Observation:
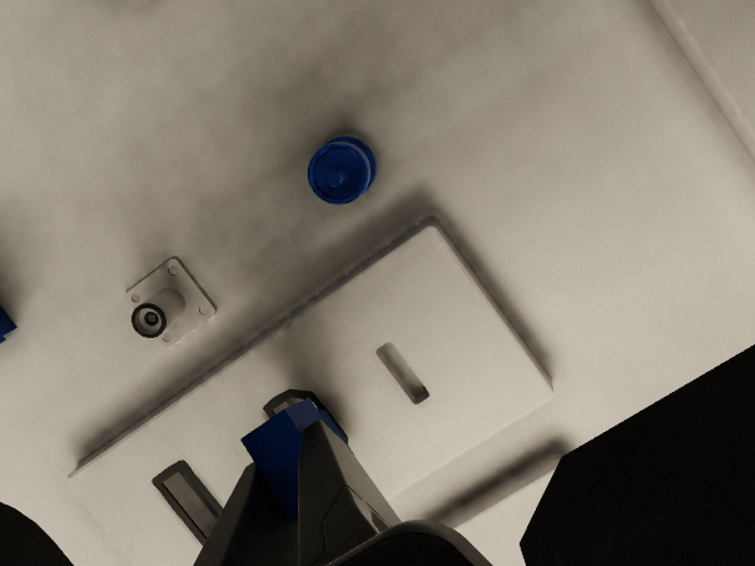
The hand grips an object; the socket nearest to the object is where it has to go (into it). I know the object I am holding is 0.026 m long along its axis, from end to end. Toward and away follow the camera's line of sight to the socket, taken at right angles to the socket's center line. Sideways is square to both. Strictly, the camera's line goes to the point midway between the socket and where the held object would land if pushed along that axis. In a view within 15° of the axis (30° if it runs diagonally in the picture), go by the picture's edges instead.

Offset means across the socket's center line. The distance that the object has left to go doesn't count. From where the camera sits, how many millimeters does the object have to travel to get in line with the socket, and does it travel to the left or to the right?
4.9 mm, to the left

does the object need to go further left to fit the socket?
yes

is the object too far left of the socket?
no

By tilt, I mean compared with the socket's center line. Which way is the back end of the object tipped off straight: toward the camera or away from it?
The back end is tipped toward the camera.

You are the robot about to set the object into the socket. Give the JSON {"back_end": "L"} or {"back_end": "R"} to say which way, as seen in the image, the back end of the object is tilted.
{"back_end": "L"}
